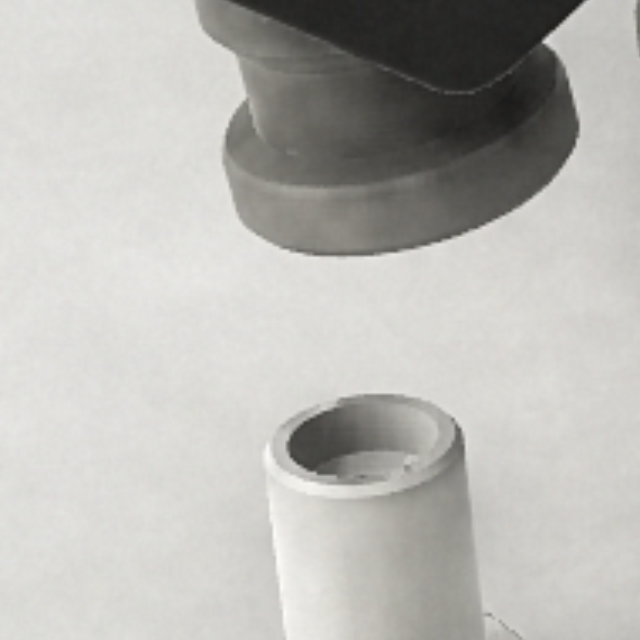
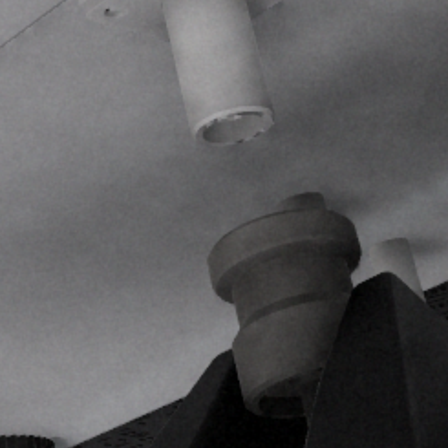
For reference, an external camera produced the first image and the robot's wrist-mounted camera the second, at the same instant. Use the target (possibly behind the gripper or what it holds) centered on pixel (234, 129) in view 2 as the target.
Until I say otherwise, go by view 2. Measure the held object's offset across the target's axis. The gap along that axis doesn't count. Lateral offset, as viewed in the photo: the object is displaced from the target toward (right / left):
Right
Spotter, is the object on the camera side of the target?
No
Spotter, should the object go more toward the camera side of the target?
Yes
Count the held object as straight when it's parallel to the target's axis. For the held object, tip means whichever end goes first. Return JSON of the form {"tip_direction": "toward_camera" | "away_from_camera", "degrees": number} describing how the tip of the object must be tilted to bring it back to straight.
{"tip_direction": "toward_camera", "degrees": 8}
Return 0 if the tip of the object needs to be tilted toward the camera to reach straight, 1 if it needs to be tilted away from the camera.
0
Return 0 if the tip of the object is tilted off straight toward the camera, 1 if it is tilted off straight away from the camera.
1
